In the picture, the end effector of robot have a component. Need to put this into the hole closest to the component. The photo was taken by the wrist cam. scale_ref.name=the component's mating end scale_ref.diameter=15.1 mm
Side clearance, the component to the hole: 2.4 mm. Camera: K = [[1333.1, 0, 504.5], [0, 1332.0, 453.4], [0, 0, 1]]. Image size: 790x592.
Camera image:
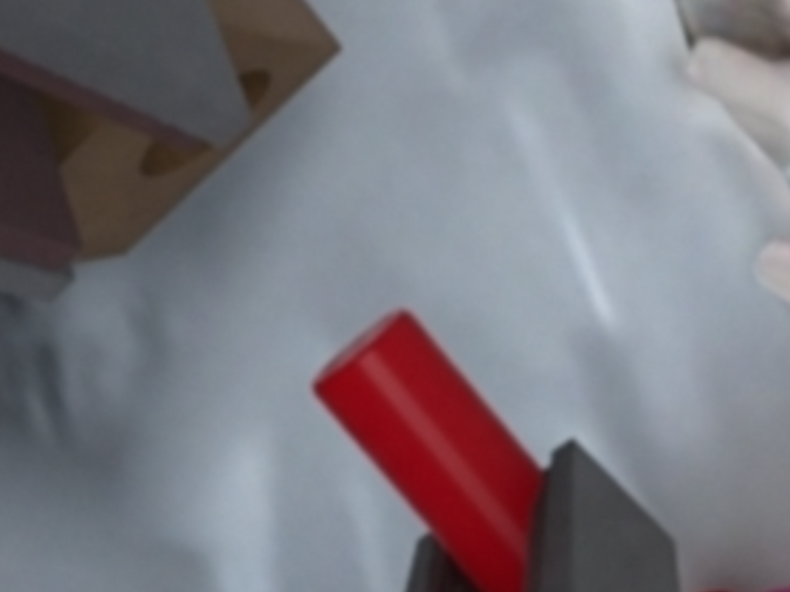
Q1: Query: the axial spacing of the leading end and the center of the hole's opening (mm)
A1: 33.2 mm
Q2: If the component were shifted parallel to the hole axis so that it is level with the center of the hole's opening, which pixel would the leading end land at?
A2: (174, 119)
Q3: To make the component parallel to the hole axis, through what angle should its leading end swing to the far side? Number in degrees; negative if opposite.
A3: 11
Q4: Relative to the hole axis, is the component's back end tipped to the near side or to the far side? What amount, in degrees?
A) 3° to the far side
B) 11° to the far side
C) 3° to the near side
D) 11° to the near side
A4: B
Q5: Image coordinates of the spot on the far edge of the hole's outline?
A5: (219, 141)
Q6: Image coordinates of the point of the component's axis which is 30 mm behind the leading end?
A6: (515, 534)
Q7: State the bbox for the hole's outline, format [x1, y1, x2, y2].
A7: [138, 69, 270, 177]
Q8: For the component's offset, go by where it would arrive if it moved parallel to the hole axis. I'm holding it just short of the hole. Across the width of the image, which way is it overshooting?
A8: To the left.
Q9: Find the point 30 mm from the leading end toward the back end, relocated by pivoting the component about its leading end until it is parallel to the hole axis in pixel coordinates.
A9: (517, 545)
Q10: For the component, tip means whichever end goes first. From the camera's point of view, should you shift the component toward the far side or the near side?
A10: The far side
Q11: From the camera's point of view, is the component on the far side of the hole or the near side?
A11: The near side
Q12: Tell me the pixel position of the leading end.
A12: (356, 345)
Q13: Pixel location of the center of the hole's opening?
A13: (205, 124)
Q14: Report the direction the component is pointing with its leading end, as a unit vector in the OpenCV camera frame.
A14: [-0.62, -0.75, -0.24]
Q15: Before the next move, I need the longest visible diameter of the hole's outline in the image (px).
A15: 164 px
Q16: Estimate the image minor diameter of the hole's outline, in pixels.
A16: 46 px
